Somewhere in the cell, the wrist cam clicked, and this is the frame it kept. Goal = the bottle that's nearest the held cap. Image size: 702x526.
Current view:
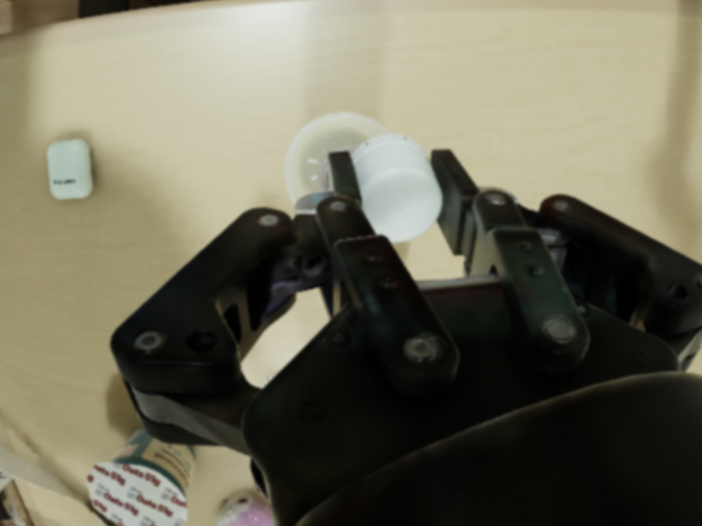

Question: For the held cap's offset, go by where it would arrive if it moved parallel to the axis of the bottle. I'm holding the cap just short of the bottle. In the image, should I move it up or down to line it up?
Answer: down

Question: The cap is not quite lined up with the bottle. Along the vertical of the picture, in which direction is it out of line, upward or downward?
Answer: Upward

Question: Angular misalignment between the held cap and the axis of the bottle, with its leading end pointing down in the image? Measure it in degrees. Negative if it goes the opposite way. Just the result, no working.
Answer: -26

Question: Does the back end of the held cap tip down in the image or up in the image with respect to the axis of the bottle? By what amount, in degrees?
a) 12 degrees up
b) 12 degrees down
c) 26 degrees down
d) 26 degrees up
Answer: c

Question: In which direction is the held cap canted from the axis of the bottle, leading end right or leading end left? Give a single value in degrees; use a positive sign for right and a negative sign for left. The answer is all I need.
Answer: -3
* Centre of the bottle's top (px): x=351, y=179
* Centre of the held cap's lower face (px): x=386, y=171
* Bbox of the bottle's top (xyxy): [322, 149, 380, 208]
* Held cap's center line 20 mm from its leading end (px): x=396, y=201
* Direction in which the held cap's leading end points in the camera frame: [-0.07, -0.43, 0.90]
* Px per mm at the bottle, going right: 2.4

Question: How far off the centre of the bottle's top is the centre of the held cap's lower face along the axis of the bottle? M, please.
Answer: Unclear from nearly end-on: about 0.0100 to 0.0310 m. A look from the side would settle it.
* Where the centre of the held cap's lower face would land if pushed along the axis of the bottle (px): x=378, y=169
